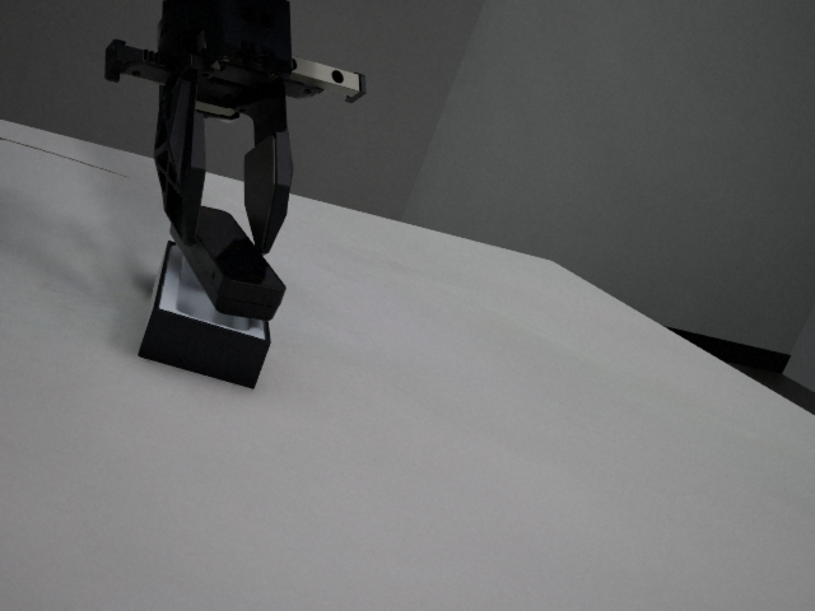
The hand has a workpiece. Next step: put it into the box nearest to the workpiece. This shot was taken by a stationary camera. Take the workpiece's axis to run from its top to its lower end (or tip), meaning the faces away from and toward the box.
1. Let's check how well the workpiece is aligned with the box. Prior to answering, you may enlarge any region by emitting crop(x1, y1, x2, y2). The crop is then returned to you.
crop(140, 230, 320, 410)
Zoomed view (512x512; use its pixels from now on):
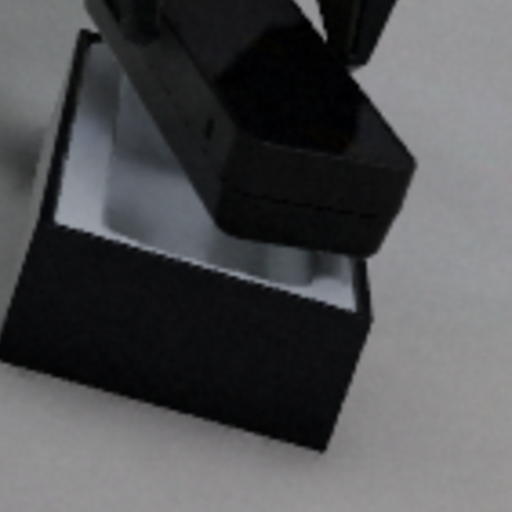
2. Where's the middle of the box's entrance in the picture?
(213, 159)
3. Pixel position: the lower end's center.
(220, 127)
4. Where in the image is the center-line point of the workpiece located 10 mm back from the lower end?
(239, 66)
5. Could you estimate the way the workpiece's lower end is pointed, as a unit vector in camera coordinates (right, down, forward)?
[-0.35, 0.89, 0.30]
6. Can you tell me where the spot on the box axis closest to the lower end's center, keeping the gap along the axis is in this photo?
(223, 127)
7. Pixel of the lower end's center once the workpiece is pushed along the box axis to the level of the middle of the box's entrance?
(209, 159)
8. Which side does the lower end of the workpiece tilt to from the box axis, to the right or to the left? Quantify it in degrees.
1° right
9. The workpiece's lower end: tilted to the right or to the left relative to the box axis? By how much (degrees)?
1° right
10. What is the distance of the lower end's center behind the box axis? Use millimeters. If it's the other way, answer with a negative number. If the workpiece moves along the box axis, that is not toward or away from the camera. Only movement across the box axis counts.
0
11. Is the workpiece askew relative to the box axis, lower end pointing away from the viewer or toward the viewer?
away
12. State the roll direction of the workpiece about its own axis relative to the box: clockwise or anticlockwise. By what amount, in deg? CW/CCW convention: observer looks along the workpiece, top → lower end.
18° anticlockwise
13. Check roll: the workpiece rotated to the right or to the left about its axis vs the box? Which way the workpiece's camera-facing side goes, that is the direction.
right
